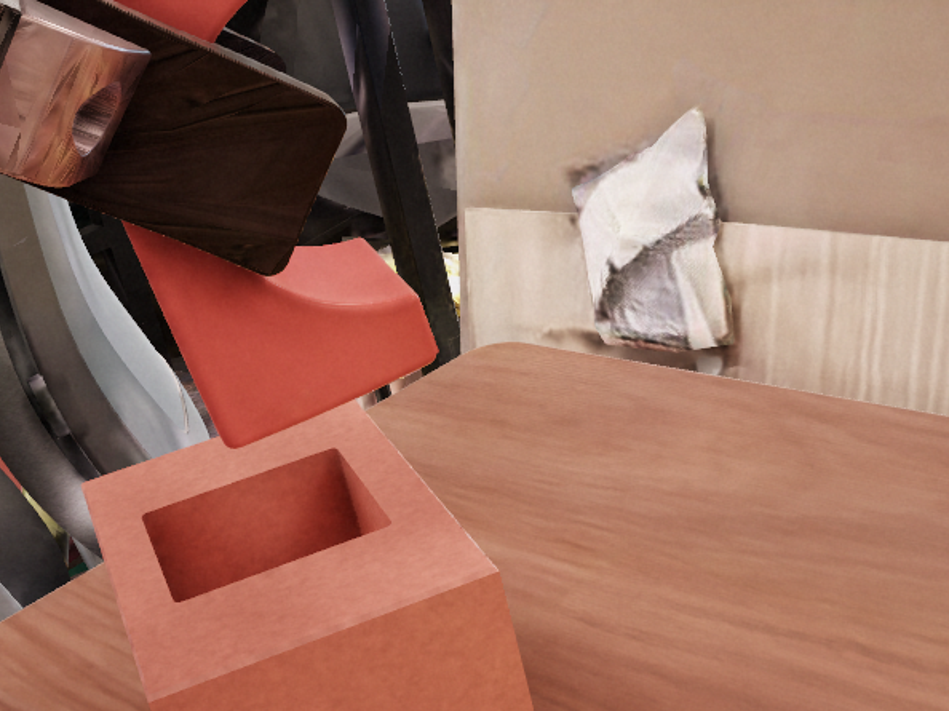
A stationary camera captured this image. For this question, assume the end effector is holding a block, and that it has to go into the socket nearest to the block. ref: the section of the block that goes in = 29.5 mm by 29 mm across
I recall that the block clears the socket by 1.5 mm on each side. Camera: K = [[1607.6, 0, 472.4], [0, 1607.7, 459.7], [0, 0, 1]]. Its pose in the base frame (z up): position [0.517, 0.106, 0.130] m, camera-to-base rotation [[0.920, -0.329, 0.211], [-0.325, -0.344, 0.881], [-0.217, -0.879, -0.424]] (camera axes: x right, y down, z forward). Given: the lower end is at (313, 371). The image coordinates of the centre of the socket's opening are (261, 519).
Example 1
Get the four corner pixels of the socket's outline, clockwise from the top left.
(140, 514), (335, 446), (393, 524), (174, 604)

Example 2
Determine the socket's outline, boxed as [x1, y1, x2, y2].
[140, 446, 393, 604]

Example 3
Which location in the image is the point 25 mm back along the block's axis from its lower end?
(241, 198)

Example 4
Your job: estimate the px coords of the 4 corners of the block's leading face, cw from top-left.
(195, 379), (385, 297), (444, 363), (230, 458)

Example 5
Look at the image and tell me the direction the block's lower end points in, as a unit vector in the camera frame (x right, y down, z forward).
[0.31, 0.84, 0.45]

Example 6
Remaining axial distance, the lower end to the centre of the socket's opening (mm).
26 mm

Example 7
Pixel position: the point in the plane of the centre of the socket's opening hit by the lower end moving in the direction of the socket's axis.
(362, 543)

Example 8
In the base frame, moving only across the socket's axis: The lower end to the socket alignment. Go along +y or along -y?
+y

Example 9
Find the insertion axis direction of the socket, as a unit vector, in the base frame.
[0.00, 0.00, -1.00]

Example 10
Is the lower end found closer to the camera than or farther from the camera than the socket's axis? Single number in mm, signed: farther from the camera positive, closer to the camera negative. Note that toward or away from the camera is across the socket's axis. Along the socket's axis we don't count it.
-17

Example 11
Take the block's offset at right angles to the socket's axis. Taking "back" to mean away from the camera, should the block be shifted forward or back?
back

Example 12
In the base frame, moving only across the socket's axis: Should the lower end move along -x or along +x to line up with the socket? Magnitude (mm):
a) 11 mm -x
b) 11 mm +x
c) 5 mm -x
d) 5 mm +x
a

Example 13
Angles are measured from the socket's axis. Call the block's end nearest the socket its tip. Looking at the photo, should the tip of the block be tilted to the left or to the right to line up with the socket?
To the left.

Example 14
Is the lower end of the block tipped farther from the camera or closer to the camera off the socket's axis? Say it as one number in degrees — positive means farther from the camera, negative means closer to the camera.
1

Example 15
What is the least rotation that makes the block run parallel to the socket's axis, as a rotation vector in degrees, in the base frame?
[-1, 6, 0]

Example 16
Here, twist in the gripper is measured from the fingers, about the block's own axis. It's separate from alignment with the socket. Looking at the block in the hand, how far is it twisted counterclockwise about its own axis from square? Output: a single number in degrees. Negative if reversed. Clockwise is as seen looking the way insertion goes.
0

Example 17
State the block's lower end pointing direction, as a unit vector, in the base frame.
[0.11, 0.01, -0.99]

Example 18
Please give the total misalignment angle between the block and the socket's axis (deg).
6
